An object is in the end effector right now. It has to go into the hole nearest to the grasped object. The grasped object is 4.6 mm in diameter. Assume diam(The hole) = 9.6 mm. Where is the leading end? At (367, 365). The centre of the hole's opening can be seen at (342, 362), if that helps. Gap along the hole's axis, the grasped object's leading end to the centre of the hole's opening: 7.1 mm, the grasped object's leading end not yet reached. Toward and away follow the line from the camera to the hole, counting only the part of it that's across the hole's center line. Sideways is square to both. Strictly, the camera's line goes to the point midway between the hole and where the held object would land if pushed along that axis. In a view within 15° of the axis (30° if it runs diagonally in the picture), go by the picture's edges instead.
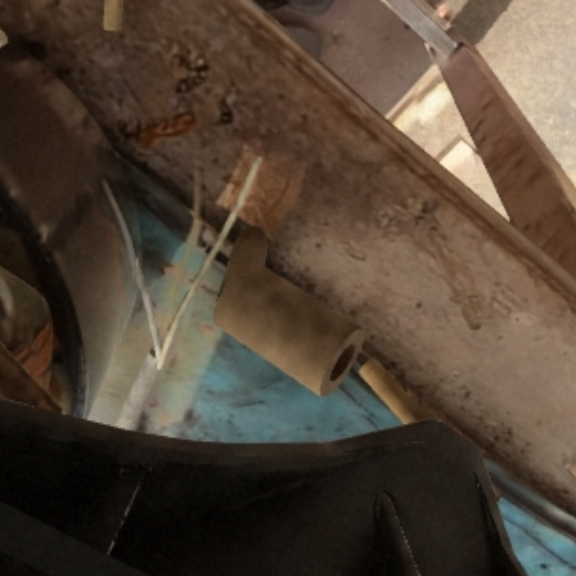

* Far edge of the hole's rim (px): (347, 365)
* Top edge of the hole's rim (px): (354, 343)
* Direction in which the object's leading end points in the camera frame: [-0.66, -0.61, 0.43]
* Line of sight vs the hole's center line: 74.3 deg
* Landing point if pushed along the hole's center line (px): (339, 348)

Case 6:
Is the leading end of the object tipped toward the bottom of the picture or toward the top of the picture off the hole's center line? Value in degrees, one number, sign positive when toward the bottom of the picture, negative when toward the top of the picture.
-14.5

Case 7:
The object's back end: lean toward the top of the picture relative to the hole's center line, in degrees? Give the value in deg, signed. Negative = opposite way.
-14.5

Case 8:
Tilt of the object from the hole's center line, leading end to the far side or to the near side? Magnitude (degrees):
1.5 deg to the far side

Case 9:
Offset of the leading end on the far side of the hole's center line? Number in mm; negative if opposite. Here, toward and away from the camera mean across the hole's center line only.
-8.1
